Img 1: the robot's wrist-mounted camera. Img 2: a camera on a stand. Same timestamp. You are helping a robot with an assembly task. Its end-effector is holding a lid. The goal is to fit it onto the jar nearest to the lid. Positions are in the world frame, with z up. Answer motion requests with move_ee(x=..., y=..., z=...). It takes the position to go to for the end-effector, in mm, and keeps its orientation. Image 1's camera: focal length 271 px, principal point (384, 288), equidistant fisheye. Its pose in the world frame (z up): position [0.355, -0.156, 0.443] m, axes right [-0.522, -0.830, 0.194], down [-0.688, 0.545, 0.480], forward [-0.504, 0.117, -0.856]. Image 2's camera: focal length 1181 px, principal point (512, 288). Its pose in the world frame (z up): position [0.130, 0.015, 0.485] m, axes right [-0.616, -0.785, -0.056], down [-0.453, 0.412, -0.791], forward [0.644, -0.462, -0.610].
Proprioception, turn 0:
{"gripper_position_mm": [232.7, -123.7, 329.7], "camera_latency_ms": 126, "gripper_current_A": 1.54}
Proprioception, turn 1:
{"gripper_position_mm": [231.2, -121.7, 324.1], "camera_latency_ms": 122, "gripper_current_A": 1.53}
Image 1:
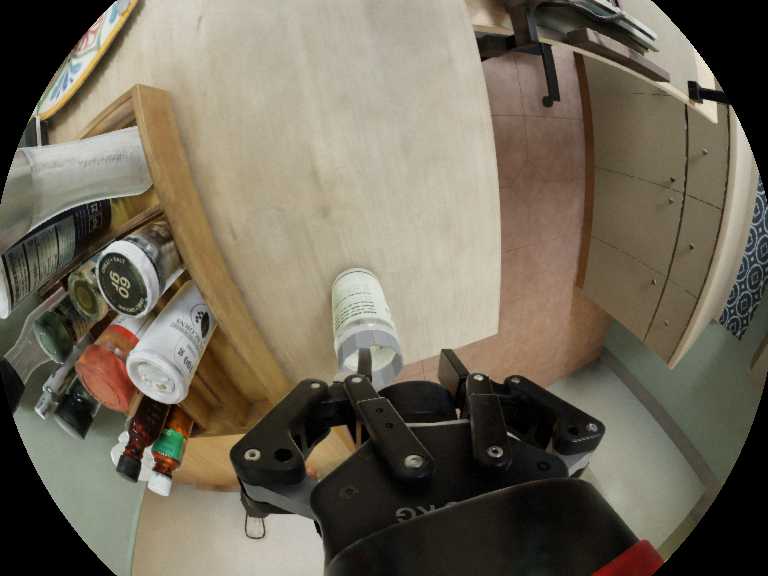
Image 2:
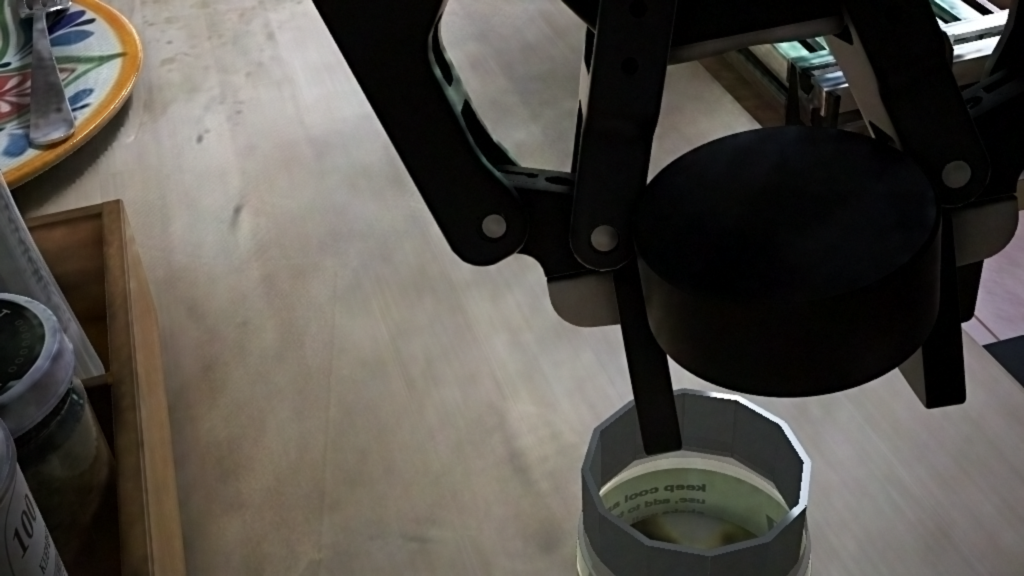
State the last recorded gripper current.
1.53 A
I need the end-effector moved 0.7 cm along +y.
move_ee(x=231.2, y=-114.7, z=324.1)
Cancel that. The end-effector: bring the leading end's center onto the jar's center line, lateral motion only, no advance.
move_ee(x=237.4, y=-107.7, z=324.1)
